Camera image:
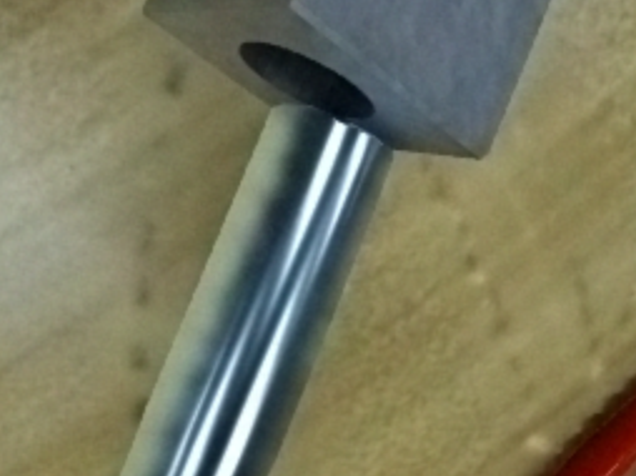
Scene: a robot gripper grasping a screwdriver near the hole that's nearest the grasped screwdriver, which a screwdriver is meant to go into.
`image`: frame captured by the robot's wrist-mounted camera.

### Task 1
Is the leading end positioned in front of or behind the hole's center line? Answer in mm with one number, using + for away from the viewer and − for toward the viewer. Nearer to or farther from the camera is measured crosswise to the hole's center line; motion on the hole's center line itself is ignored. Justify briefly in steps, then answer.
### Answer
Leading end at (334, 129), hole at (306, 81)
Gap along the axis ≈ 0.9 mm
Pushed straight in, it lands at (338, 120)
Its miss has a component of 20.3 px away from the viewer
Scale that way ≈ 3.43 px/mm
Offset = 20.3 / 3.43 = 5.9 mm
Answer: 5.9

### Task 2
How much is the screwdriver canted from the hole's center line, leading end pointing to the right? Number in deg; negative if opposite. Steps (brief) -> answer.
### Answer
Leading end at (334, 129)
20 mm back along its center line: (241, 357)
If it were straight, that would be at (224, 350)
The difference has a component of 18.3 px to the right
At about 12.86 px/mm, that's 18.3 / 12.86 = 1.4 mm
Its back end leans asin(1.4 / 20) = 4° that way, so its leading end points to the left
Answer: -4

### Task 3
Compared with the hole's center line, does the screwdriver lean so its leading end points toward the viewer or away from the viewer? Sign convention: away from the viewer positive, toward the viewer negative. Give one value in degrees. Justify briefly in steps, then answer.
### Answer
If it were straight, the screwdriver would be seen about 75° from end-on
It's seen about 76° from end-on
Its back end leans 76 - 75 = 1° away from the viewer, so its leading end points toward the viewer
Answer: -1

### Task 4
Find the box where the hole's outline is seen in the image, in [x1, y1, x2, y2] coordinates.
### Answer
[238, 41, 375, 118]

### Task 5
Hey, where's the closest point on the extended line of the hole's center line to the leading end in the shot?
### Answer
(301, 91)

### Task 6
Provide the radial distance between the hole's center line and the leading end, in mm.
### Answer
7.0 mm
